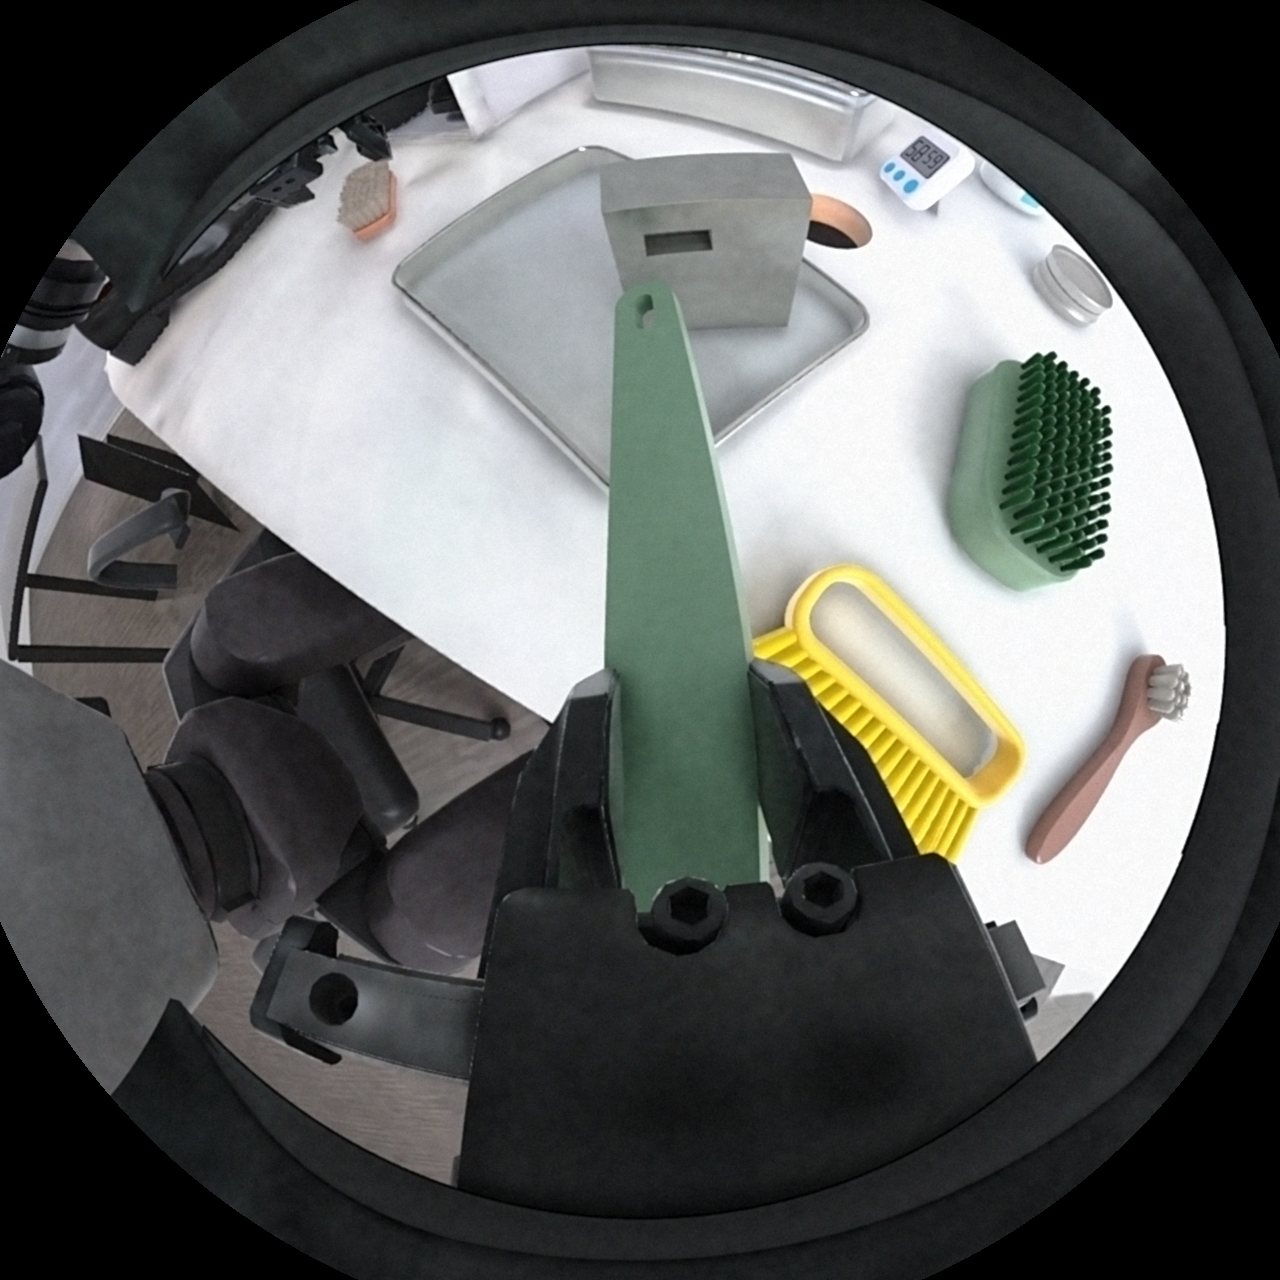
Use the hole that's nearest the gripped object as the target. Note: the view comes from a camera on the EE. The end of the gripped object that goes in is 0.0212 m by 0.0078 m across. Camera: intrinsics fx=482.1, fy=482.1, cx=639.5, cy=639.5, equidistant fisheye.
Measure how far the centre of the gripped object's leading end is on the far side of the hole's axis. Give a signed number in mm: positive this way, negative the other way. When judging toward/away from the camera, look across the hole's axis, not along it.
4.3
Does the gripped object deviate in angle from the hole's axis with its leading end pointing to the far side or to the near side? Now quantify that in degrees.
Far side, 13°
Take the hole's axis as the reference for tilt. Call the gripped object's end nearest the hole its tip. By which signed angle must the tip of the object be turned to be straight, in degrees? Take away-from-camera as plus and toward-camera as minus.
-13°
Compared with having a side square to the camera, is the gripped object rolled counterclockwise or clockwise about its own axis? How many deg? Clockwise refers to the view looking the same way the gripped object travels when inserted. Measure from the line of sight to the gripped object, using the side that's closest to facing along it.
Counterclockwise, 19°
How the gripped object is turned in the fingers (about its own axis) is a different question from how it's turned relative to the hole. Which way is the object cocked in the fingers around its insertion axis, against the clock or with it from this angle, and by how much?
Against the clock, 23°
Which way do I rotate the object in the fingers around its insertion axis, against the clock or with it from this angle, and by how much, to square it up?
With the clock, 23°
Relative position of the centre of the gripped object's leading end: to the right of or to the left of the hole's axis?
Left
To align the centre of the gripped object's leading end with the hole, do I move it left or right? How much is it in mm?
Right, 14.3 mm
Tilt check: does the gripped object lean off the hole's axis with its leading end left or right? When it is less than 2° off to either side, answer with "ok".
ok
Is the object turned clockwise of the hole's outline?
No.
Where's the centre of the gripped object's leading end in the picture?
(645,291)
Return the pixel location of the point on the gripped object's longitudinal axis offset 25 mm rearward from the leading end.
(649,330)
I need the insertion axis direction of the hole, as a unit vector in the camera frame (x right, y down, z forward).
[-0.06, -1.00, 0.04]
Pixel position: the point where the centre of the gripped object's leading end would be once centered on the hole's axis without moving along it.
(684,279)
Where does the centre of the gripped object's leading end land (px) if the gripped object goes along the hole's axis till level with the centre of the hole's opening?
(641,253)
